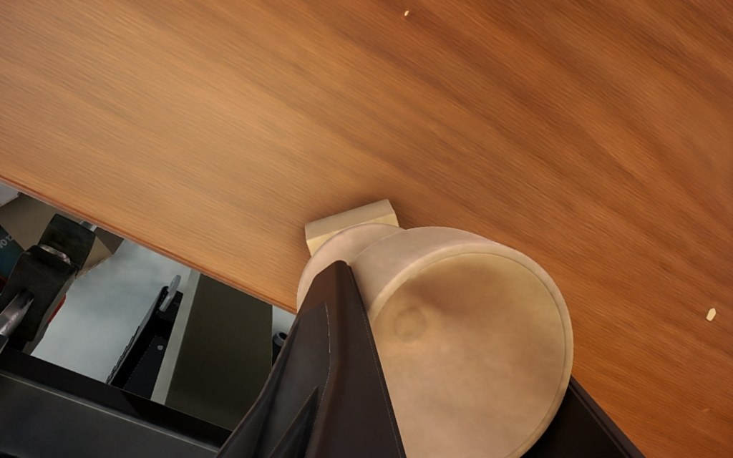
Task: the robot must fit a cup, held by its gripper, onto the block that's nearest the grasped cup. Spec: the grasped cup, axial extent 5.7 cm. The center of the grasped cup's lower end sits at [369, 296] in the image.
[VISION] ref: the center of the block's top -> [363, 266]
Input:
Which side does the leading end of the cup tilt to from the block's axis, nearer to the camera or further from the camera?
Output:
further
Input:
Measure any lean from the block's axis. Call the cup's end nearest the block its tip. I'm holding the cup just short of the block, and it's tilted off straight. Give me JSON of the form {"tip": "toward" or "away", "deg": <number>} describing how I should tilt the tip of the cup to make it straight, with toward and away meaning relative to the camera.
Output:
{"tip": "toward", "deg": 10}
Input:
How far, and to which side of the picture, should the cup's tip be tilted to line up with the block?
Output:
14° to the right
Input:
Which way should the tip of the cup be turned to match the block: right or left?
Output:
Right
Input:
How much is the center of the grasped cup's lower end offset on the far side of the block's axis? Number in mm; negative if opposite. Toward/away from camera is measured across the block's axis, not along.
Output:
-3
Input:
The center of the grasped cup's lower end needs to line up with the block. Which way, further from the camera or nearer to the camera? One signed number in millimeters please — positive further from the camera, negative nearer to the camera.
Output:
3
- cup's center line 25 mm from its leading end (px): [403, 321]
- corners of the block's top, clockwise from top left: [305, 240], [395, 212], [417, 291], [332, 317]
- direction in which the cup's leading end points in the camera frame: [-0.32, -0.12, 0.94]
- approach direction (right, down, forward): [-0.13, -0.36, 0.92]
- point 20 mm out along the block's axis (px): [371, 295]
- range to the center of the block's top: 18.6 cm
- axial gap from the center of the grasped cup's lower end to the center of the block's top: 26 mm
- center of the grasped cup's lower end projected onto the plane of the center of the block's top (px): [358, 259]
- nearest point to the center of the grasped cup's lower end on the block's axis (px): [374, 304]
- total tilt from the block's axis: 17°
